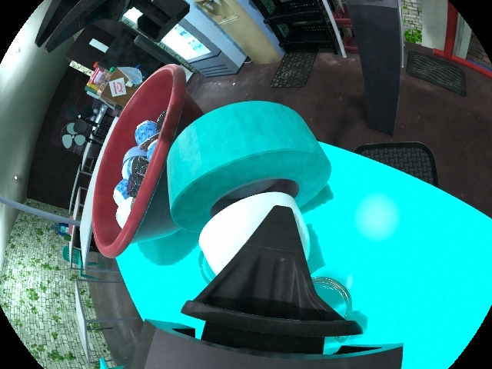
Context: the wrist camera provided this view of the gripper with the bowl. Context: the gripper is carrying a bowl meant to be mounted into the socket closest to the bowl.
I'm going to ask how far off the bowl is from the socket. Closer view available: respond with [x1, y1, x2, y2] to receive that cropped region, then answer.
[110, 110, 350, 350]
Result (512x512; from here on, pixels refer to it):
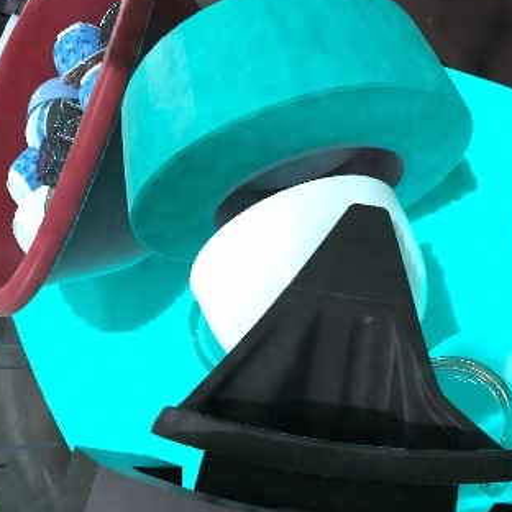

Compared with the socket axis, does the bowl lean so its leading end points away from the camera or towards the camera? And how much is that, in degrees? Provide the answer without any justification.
13° away

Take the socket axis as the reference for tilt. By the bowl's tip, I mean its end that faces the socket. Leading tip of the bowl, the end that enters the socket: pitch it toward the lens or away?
Toward the lens

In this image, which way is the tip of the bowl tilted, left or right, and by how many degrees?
Left, 9 degrees

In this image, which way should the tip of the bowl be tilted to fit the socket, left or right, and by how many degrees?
Right, 9 degrees

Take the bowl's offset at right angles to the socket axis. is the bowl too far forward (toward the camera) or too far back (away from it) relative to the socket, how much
too far forward, 15 mm

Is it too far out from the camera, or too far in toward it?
Too far in toward the camera, 15 mm.
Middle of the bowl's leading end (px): (299, 254)
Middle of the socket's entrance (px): (311, 202)
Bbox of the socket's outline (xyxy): [214, 147, 404, 241]
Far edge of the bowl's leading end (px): (317, 290)
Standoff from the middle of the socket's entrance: 24 mm
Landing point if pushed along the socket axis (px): (282, 197)
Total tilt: 15°
